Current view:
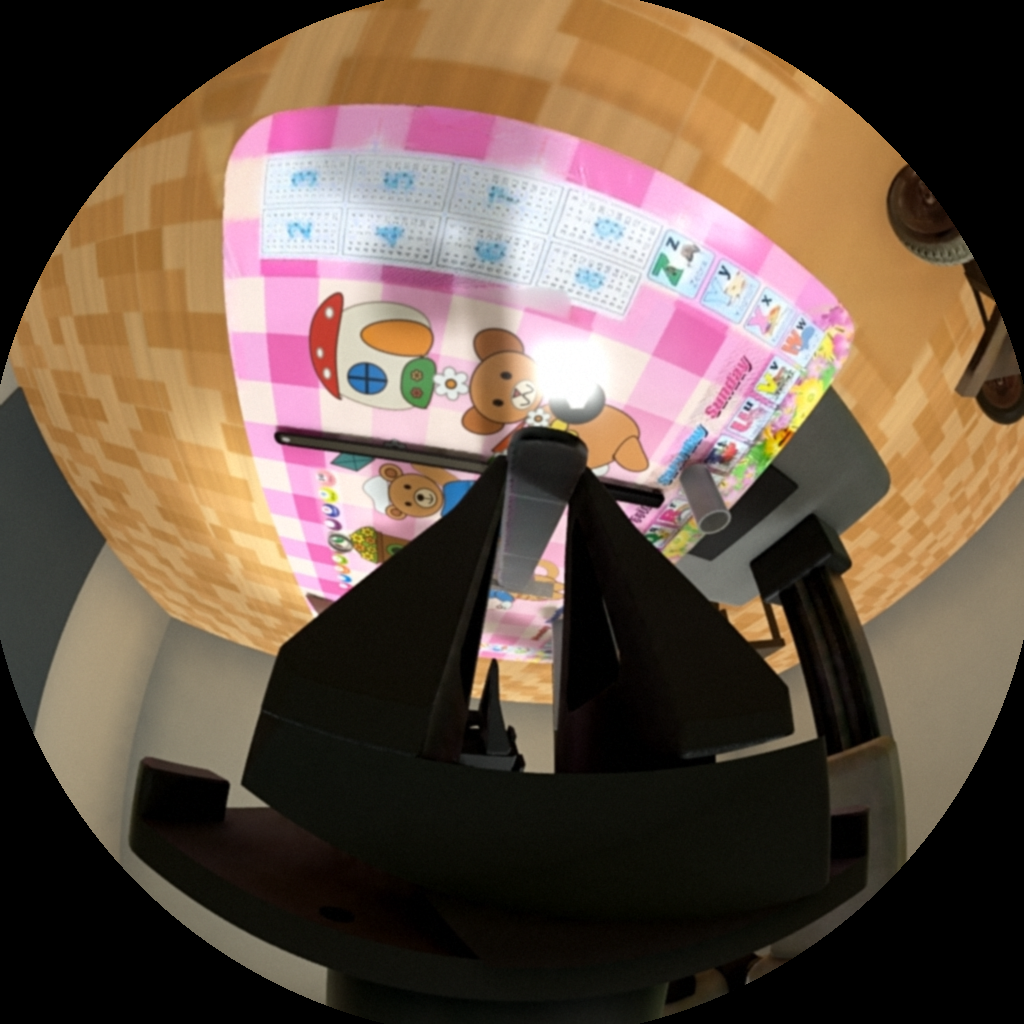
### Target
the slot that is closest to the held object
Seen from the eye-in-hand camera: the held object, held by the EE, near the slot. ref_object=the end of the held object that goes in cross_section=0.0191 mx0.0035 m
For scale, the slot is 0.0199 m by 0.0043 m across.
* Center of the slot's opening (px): (504,583)
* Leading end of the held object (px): (511,585)
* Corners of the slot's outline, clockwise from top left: (491,578), (519,582), (518,588), (490,584)
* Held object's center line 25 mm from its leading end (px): (513,578)
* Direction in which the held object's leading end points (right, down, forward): [-0.05, 0.38, 0.92]
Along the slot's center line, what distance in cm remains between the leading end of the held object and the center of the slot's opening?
Can't tell exactly when looking along the axis: about 0 to 2.3 cm. A look from the side would help.
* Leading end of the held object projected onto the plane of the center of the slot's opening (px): (510,585)
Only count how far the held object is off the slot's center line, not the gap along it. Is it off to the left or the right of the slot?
right
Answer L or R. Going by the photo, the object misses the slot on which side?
R
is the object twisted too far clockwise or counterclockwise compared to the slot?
clockwise
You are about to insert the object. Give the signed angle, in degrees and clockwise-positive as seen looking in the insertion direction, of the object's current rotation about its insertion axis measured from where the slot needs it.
+4.5°
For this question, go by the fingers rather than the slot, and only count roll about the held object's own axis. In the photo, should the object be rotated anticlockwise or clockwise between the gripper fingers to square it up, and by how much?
It should be rotated 5.2° anticlockwise between the fingers.
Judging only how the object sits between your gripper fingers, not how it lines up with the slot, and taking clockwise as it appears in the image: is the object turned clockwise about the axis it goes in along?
Yes
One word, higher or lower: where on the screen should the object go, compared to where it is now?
higher
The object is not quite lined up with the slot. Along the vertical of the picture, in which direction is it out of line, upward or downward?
Downward
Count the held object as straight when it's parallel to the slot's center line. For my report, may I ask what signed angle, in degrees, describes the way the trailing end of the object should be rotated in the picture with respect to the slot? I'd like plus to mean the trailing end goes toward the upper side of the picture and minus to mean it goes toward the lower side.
-11.3°
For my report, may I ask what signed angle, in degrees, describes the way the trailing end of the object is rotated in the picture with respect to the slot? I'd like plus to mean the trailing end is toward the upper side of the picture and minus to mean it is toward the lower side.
+11.3°
